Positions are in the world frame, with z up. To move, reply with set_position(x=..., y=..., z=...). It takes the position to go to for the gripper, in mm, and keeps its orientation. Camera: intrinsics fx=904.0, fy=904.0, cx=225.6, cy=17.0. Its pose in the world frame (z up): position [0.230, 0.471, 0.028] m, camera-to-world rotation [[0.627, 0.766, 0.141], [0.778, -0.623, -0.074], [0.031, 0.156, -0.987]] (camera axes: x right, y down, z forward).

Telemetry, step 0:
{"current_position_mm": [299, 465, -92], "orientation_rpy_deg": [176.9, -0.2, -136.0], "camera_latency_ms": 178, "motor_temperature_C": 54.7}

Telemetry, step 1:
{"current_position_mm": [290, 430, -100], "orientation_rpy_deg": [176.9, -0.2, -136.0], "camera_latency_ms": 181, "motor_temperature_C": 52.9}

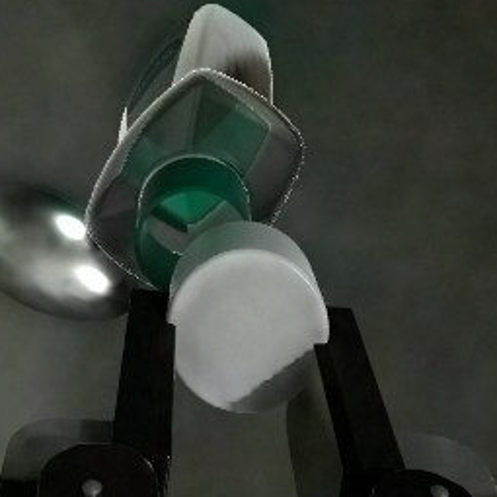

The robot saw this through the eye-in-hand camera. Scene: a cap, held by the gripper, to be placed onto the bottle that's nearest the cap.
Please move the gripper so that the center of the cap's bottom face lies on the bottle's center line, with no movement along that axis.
set_position(x=281, y=427, z=-100)
